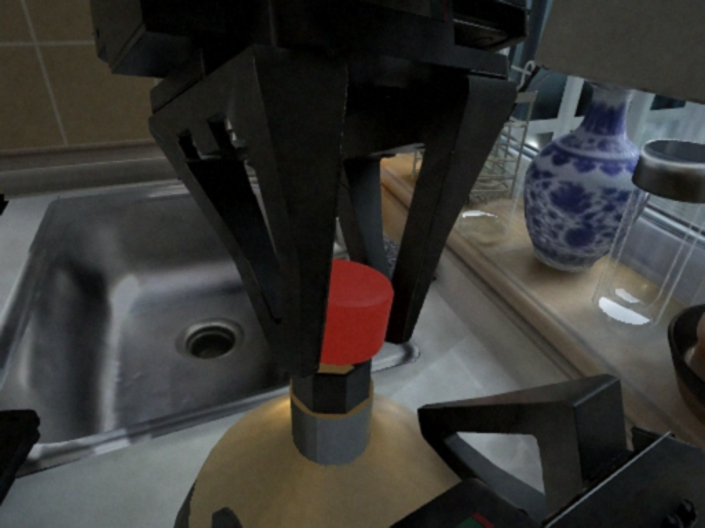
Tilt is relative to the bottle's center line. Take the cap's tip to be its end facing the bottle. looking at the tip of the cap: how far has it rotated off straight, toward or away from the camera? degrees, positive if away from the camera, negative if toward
-8.0°

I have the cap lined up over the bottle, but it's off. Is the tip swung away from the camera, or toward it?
Toward the camera.

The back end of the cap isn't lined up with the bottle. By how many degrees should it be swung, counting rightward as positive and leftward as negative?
-6.9°
